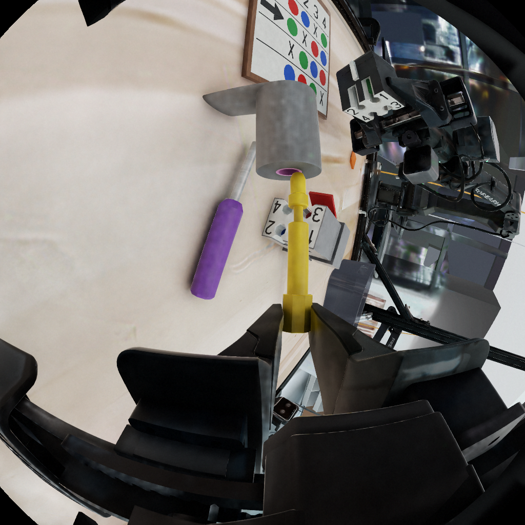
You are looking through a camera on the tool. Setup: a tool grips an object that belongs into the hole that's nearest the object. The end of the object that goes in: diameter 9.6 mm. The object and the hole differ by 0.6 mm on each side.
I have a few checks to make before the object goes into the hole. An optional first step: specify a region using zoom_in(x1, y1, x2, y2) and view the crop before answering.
zoom_in(240, 140, 340, 240)
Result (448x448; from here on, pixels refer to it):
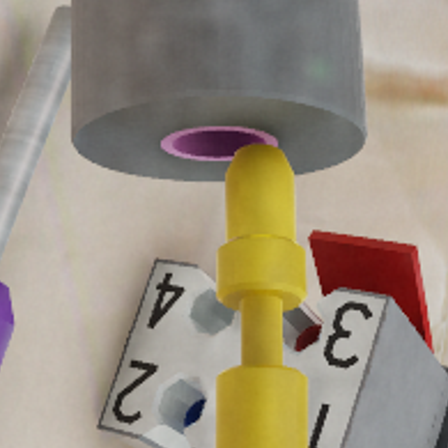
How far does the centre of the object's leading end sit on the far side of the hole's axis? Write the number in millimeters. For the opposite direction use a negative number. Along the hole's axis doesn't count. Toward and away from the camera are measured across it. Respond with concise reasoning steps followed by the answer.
Leading end at (259, 152), hole at (219, 144)
Gap along the axis ≈ 2.1 mm
Pushed straight in, it lands at (258, 134)
Its miss has a component of 9.1 px towards the camera
Scale that way ≈ 2.65 px/mm
Offset = 9.1 / 2.65 = 3.4 mm
Answer: -3.4
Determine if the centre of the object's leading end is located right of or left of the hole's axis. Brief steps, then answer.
Leading end at (259, 152), hole at (219, 144)
Gap along the axis ≈ 2.1 mm
Pushed straight in, it lands at (258, 134)
Its miss has a component of 39.7 px right
Scale that way ≈ 8.94 px/mm
Offset = 39.7 / 8.94 = 4.4 mm
Answer: Right
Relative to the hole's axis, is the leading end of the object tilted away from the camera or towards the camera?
Away
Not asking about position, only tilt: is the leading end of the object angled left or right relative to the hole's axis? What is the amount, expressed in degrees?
1° right
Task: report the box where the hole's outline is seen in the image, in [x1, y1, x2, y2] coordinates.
[172, 130, 266, 157]
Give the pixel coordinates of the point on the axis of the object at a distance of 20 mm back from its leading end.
(261, 324)
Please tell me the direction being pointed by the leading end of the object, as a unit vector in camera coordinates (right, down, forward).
[0.03, -1.00, 0.08]
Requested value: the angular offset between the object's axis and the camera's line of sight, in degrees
64
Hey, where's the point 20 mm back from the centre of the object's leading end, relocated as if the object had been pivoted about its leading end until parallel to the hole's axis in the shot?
(263, 330)
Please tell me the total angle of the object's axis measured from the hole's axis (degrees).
9
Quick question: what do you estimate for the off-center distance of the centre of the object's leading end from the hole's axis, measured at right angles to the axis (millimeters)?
5.6
